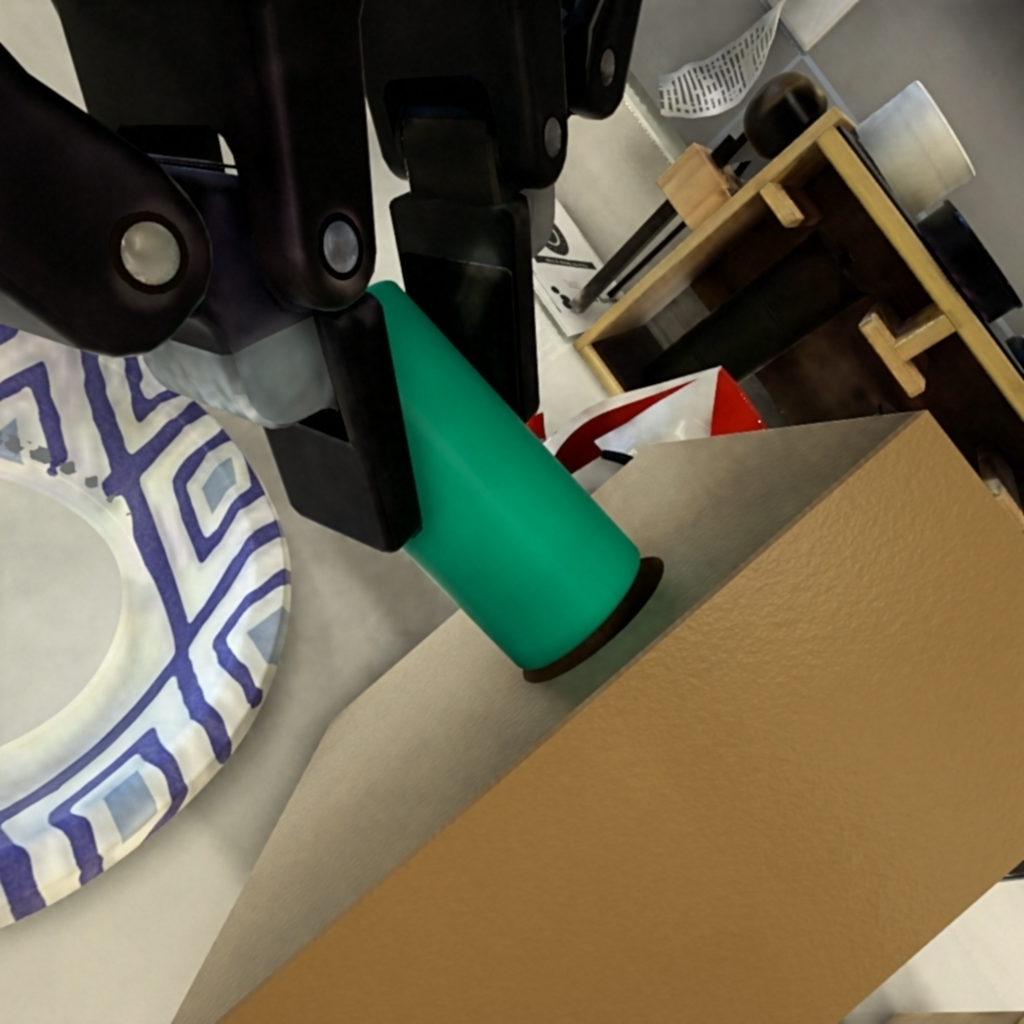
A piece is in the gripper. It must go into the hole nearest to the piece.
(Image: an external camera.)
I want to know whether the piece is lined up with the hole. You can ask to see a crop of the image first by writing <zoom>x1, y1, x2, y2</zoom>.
<zoom>310, 340, 740, 770</zoom>
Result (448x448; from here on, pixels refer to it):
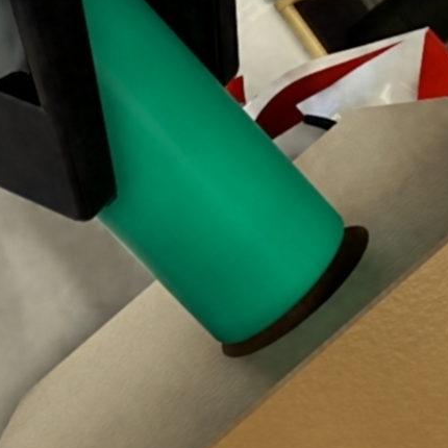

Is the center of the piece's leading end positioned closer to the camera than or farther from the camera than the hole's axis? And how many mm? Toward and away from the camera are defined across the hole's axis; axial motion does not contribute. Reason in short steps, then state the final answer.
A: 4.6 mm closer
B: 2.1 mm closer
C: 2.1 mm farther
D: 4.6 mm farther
Leading end at (278, 277), hole at (293, 288)
Gap along the axis ≈ 2.4 mm
Pushed straight in, it lands at (287, 288)
Its miss has a component of 3.7 px farther from the camera
Scale that way ≈ 1.73 px/mm
Offset = 3.7 / 1.73 = 2.1 mm
Final answer: C

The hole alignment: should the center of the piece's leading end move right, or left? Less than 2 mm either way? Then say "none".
none

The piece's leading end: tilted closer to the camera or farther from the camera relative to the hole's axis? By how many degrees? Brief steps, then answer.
If it were straight, the piece would be seen about 75° from end-on
It's seen about 72° from end-on
Its tail end leans 75 - 72 = 3° closer to the camera, so its leading end points farther from the camera
Final answer: Farther, 3°

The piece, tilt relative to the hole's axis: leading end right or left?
Right

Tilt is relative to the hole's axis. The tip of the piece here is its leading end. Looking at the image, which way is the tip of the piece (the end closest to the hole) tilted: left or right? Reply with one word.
right

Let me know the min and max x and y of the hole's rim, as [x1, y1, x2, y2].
[221, 225, 368, 357]

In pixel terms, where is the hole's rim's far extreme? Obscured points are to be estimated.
(276, 270)

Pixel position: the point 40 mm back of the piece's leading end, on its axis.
(112, 107)

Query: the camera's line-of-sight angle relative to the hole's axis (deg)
73°

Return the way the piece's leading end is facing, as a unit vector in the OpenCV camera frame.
[0.69, 0.71, 0.15]

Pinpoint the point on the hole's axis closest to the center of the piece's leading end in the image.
(283, 278)
